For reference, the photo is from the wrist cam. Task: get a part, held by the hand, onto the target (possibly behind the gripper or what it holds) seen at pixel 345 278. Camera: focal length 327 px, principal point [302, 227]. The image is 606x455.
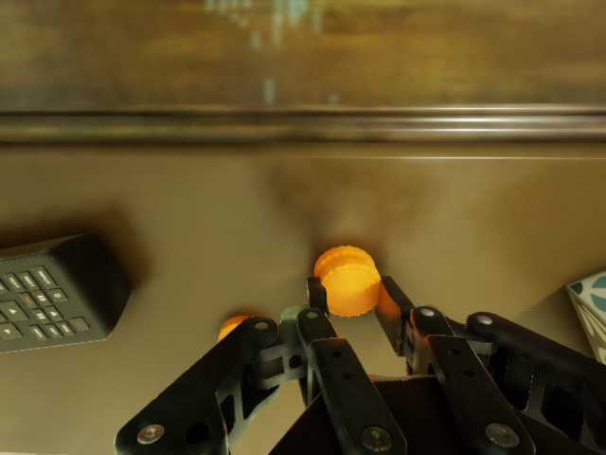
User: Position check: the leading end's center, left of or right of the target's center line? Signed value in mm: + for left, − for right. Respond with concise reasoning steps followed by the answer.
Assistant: Leading end at [348, 283], target at [345, 278]
Gap along the axis ≈ 1.9 mm
Pushed straight on, it lands at [348, 281]
Its miss has a component of 2.6 px right
Scale that way ≈ 1.96 px/mm
Offset = 2.6 / 1.96 = 1.3 mm
=> -1.3
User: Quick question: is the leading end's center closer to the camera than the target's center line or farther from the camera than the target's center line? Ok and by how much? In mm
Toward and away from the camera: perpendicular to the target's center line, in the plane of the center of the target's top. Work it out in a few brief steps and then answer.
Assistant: Leading end at [348, 283], target at [345, 278]
Gap along the axis ≈ 1.9 mm
Pushed straight on, it lands at [348, 281]
Its miss has a component of 2.9 px farther from the camera
Scale that way ≈ 1.55 px/mm
Offset = 2.9 / 1.55 = 1.9 mm
=> Farther, 1.9 mm
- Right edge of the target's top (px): [377, 275]
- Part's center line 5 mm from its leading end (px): [350, 289]
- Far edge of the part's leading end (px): [351, 308]
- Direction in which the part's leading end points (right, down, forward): [-0.03, -0.45, 0.89]
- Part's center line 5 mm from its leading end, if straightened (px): [349, 290]
